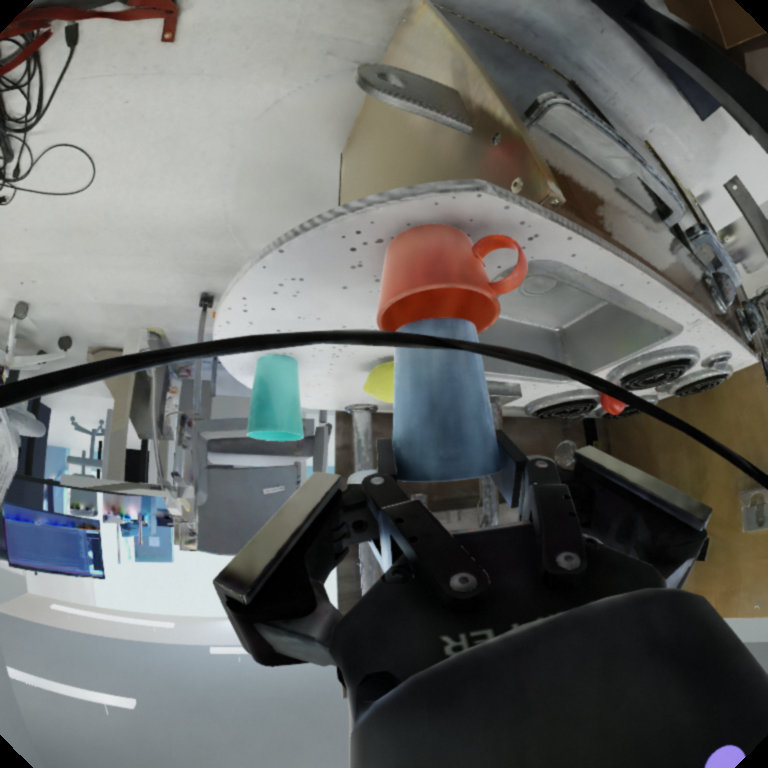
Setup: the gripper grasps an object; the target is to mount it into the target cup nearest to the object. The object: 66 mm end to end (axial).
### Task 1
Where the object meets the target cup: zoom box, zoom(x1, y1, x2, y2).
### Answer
zoom(280, 250, 570, 540)
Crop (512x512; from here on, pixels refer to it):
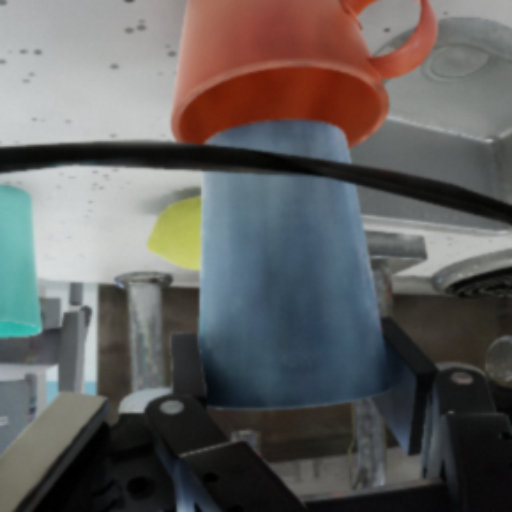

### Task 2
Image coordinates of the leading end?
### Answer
x=273, y=140

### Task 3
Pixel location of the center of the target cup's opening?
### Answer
x=281, y=123

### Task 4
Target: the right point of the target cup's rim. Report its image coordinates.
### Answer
x=381, y=112

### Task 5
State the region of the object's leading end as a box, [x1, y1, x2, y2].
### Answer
[201, 117, 345, 160]

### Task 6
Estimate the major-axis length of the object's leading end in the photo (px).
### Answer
145 px

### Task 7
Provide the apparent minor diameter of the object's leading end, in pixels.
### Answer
41 px

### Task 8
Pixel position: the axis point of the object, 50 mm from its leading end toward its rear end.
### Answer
x=289, y=333

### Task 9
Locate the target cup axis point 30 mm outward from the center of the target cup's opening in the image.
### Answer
x=294, y=230

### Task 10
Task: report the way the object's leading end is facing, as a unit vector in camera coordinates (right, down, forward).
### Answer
[-0.06, -0.99, 0.14]

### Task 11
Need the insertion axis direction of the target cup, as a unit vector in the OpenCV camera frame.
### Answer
[-0.05, -0.95, 0.31]

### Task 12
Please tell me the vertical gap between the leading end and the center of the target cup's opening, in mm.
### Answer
5 mm

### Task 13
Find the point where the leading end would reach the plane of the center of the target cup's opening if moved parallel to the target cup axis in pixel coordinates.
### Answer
x=271, y=124

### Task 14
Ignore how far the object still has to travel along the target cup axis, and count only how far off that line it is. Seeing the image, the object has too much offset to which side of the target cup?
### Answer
The left

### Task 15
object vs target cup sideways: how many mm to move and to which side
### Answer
3 mm, right

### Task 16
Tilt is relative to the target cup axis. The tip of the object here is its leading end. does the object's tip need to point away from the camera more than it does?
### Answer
yes

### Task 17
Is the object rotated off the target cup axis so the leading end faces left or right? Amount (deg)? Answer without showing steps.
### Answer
Right, 1.1°

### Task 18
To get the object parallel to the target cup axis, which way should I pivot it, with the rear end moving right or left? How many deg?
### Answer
Right, 1.1°
